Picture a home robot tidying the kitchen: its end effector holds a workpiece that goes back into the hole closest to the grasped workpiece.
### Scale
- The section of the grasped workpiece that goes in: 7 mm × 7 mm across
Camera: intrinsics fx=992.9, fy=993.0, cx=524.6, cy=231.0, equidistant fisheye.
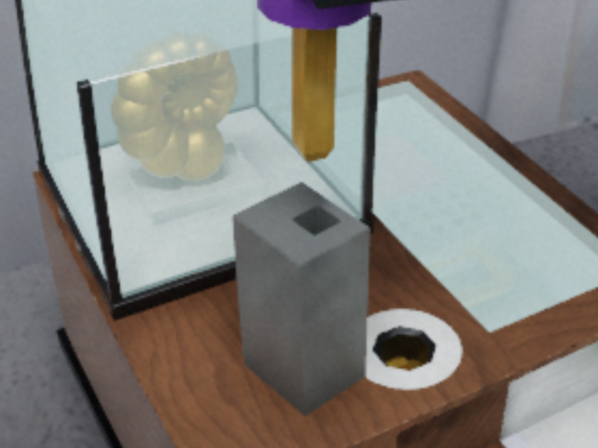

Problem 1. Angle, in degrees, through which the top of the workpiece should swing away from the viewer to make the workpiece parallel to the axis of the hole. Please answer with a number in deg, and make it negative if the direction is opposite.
0.1

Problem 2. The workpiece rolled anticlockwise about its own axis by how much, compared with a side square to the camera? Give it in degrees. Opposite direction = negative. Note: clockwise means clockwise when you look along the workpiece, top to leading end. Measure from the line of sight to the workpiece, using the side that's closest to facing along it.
23.7

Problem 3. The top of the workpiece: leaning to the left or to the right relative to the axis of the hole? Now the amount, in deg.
0.0°

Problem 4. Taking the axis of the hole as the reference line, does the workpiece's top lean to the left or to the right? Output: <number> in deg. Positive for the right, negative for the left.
0.0

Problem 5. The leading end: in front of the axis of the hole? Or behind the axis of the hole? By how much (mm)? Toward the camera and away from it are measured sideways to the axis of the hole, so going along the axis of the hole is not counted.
Behind, 0.2 mm

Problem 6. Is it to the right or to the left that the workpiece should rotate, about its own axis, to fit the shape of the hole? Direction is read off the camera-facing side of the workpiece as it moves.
Right

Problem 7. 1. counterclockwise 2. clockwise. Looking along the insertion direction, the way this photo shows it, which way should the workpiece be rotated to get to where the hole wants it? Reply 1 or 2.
1
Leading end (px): (312, 155)
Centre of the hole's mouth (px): (316, 220)
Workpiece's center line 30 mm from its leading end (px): (314, 28)
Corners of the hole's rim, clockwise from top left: (290, 219), (318, 205), (341, 221), (314, 236)
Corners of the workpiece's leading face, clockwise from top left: (295, 152), (319, 146), (330, 159), (306, 165)
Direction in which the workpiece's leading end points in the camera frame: [-0.12, 0.79, 0.59]
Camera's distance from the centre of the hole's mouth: 22.3 cm
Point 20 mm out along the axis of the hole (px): (316, 144)
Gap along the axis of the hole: 17.0 mm
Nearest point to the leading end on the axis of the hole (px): (316, 156)
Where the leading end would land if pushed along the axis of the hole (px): (313, 219)
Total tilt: 0.1°
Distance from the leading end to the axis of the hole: 0.7 mm
